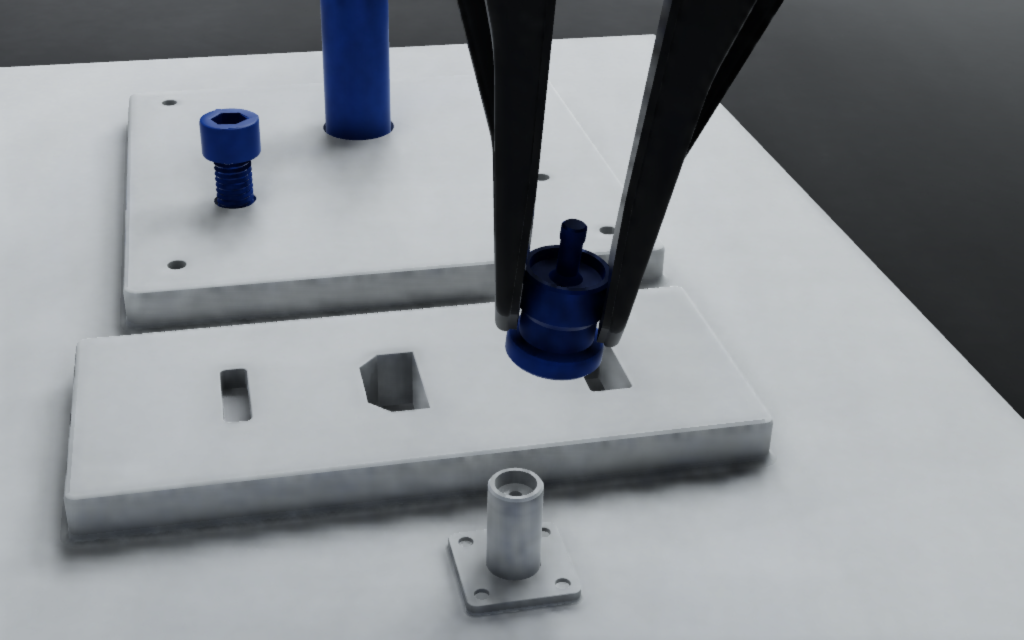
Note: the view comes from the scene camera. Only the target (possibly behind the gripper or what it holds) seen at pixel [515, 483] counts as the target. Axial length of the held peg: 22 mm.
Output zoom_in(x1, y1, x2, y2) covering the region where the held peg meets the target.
zoom_in(270, 100, 750, 580)
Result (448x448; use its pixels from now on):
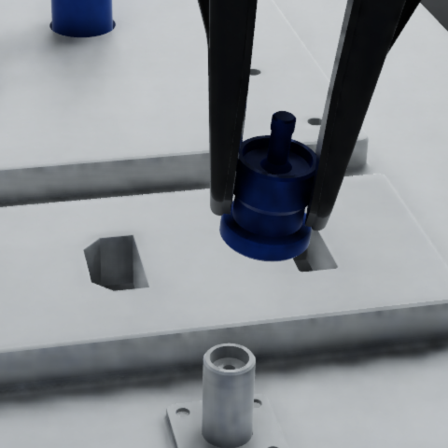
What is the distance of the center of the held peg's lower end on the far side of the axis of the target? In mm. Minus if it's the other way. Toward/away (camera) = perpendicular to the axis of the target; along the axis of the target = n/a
7.2
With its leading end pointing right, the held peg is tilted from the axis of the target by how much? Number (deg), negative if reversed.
-6
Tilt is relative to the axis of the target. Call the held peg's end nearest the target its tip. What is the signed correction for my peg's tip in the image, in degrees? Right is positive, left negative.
6°
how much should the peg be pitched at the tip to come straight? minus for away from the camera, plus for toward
+3°
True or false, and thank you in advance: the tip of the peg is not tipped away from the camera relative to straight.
False
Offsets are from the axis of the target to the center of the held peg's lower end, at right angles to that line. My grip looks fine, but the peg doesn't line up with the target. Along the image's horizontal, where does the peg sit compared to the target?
To the right of it.
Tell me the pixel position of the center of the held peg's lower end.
x=264, y=236
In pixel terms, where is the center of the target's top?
x=229, y=357
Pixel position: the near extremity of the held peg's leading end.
x=263, y=262
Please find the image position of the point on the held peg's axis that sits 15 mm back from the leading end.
x=278, y=154
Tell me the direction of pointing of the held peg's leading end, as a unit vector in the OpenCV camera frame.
[-0.12, 0.83, 0.54]
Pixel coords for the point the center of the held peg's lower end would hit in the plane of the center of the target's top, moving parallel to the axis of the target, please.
x=259, y=332
